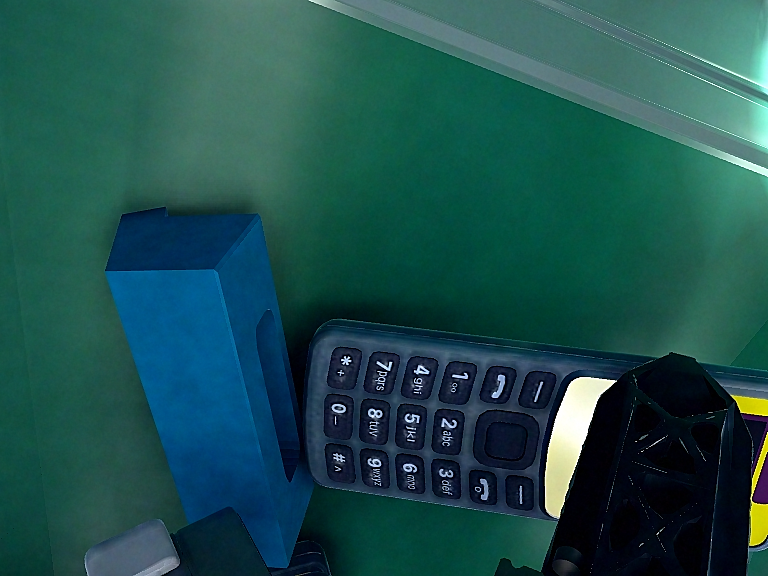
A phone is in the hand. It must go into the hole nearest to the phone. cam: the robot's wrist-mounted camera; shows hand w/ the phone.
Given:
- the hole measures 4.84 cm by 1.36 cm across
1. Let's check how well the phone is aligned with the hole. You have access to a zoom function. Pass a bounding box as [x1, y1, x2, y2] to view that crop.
[260, 126, 710, 576]
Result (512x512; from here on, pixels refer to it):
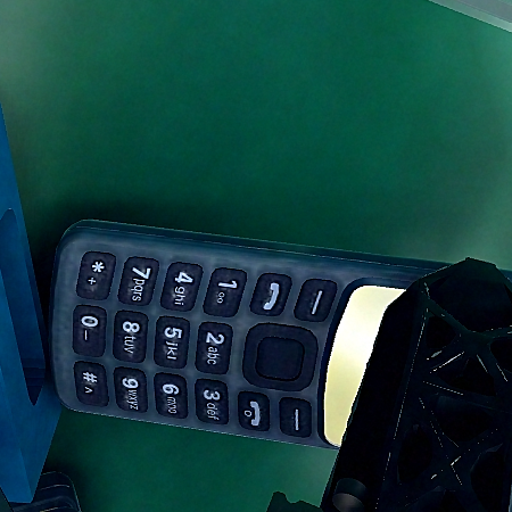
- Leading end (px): [52, 312]
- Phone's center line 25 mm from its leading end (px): [157, 326]
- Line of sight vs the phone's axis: 78°
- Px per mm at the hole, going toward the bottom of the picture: 4.6
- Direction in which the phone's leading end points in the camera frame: [-0.99, -0.11, 0.12]
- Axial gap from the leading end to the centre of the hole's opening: 3 mm
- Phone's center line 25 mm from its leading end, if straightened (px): [157, 314]

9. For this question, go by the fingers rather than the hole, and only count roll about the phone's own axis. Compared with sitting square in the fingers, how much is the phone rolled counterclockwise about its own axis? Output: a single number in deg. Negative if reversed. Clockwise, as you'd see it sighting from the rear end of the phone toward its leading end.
-11

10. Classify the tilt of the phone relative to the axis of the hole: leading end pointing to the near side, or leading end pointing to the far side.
Near side

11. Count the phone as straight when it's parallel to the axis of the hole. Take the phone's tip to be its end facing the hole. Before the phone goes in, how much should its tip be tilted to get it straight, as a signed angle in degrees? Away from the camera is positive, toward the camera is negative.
+5°

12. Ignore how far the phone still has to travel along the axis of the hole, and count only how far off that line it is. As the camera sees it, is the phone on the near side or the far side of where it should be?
the far side

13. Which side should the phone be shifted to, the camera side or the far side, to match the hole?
The camera side, 12 mm.

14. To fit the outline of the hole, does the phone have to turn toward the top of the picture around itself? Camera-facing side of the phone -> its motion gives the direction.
No
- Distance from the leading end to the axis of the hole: 12 mm
